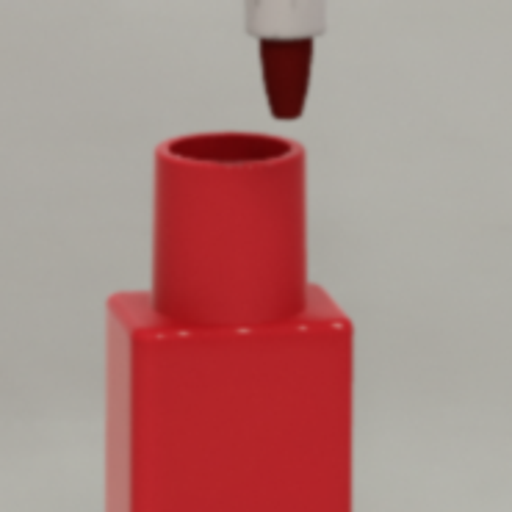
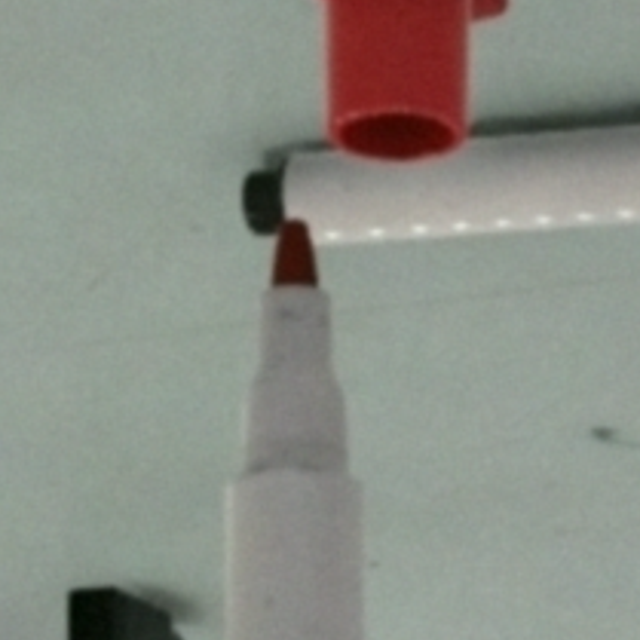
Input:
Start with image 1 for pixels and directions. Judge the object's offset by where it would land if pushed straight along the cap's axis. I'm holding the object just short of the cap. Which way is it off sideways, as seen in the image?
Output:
Right.
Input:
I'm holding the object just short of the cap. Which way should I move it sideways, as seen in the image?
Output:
Left.
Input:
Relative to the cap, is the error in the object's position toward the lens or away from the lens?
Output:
Toward the lens
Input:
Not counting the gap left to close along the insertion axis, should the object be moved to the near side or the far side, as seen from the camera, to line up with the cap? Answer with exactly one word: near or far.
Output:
far
